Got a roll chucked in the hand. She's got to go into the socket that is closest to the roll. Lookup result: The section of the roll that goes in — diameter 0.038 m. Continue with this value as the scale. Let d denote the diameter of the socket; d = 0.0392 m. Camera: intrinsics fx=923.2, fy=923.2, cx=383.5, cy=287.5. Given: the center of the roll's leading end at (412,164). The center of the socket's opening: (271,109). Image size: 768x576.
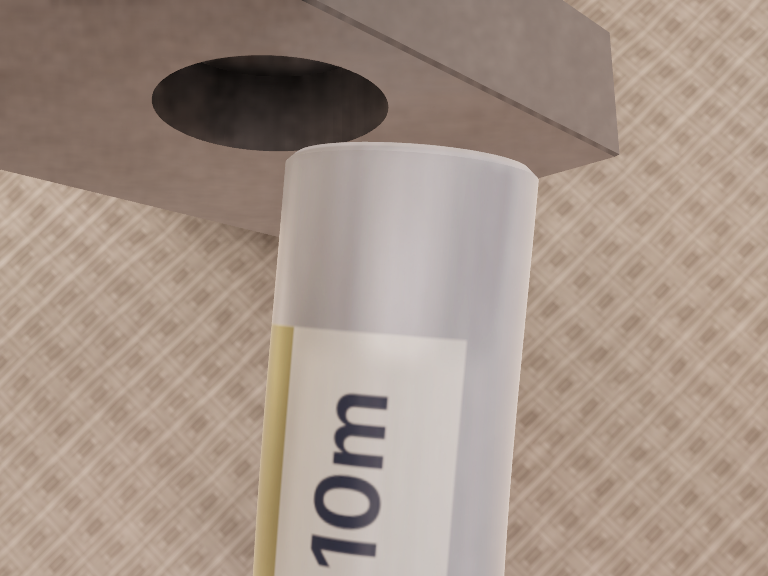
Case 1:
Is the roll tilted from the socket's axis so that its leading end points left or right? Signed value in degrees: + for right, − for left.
5
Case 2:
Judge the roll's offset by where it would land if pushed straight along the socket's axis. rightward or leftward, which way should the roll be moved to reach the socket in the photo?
leftward
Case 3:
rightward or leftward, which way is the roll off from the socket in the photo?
rightward
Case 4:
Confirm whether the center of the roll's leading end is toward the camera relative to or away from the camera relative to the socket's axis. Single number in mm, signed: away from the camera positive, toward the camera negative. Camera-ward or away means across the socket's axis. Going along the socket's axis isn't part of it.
-14
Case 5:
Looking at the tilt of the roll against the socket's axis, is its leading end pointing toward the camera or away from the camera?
toward
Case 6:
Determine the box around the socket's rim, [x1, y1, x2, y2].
[152, 55, 388, 151]
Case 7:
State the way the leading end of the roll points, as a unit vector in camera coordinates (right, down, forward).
[0.08, -1.00, 0.03]
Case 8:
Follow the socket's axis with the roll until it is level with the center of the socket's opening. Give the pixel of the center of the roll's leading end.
(409,71)
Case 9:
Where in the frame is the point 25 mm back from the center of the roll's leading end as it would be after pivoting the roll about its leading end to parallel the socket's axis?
(417,328)
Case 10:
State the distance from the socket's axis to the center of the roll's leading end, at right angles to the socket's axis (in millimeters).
26
